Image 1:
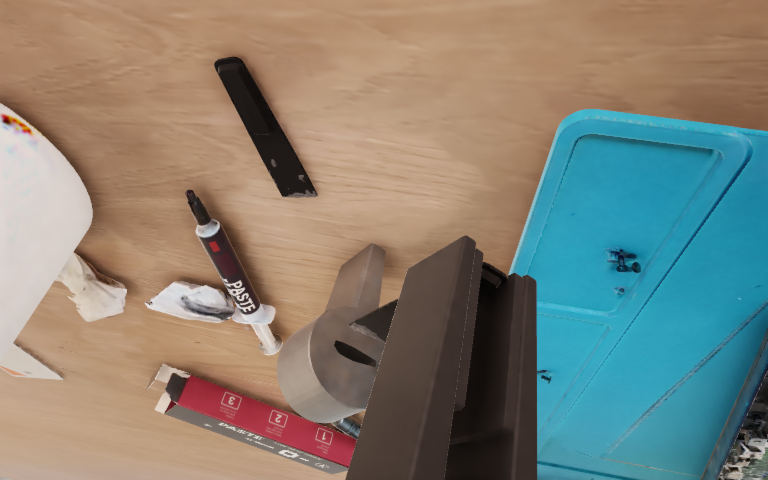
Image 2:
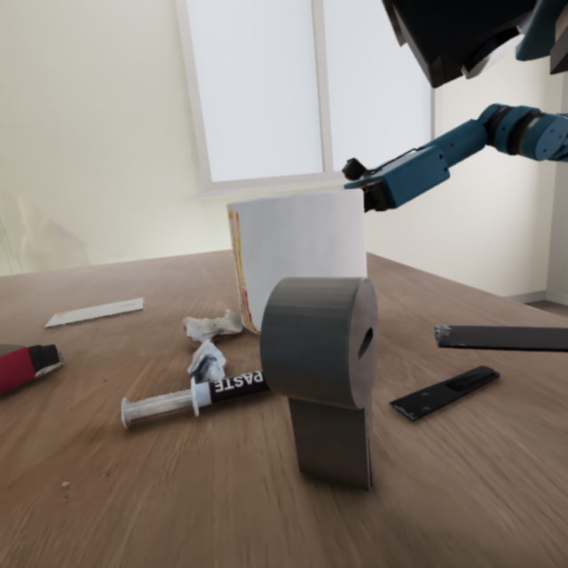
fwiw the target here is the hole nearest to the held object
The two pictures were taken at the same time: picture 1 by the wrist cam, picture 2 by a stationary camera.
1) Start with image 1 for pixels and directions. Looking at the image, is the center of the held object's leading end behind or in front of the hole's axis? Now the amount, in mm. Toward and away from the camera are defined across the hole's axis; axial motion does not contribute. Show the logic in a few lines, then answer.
Image 1: leading end at [366, 334], hole at [355, 355]
Image 2: leading end at [432, 335], hole at [366, 341]
Let g be the gap along the axis, d the offset away from image 1's camera, and s the offset downward in image 1
s ≈ -4.4 mm
In image 1 it looks 6.1 mm out along the axis: 0.6 g + 0.8 d + 0.01 s = 6.1
In image 2 it looks 18.1 mm out along the axis: 0.98 g - 0.07 d - 0.21 s = 18.1
Solving: g = 17.2 mm, d = -5.2 mm
So: In front, 5.2 mm
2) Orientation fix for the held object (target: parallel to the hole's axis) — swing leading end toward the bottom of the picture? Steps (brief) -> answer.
Leading end at [366, 334]
50 mm back along its center line: [468, 286]
If it were straight, that would be at [469, 276]
The difference has a component of 8.4 px toward the bottom of the picture
At about 3.81 px/mm, that's 8.4 / 3.81 = 2.2 mm
Its rear end leans asin(2.2 / 50) = 3° that way, so its leading end points toward the top of the picture
So: Yes
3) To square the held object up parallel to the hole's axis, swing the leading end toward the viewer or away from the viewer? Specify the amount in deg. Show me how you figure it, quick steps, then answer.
If it were straight, the held object would be seen about 39° from end-on
It's seen about 36° from end-on
Its rear end leans 39 - 36 = 3° toward the viewer, so its leading end points away from the viewer
So: Toward, 3°
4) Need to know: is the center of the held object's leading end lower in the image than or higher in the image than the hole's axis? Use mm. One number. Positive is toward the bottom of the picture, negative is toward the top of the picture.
-4.4
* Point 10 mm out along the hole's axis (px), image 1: [371, 346]
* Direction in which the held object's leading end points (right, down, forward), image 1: [-0.56, 0.38, 0.74]
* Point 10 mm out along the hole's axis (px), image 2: [402, 345]
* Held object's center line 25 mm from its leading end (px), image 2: [542, 337]
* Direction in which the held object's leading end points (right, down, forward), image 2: [-0.88, 0.05, 0.46]
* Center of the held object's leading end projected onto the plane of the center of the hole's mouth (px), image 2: [371, 330]
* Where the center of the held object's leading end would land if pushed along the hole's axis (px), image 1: [339, 349]
